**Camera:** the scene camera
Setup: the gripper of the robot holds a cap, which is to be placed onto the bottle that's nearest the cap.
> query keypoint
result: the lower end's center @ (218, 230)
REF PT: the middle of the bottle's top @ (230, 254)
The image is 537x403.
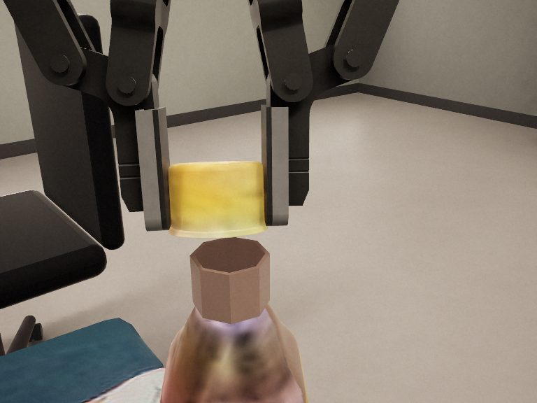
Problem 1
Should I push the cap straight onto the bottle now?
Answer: Not yet. Swing the cap's tail end 17 degrees toward the viewer, pivoting on its lower end. Shift the cap 3.5 mm to the right. Then guide it straight on.

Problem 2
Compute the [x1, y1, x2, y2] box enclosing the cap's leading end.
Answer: [168, 222, 267, 239]

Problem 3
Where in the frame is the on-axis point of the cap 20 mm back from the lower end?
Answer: (216, 169)

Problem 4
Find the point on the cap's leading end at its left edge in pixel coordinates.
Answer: (168, 232)

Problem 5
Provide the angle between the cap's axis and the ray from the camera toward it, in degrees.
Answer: 81 degrees

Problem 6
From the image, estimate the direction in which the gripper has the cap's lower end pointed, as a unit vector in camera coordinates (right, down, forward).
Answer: [0.03, 0.99, 0.10]

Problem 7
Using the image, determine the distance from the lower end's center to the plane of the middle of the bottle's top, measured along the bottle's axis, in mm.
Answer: 9.2 mm

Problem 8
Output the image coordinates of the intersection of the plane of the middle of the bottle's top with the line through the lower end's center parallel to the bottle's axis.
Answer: (219, 254)

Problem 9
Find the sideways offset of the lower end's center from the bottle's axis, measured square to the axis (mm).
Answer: 3.5 mm
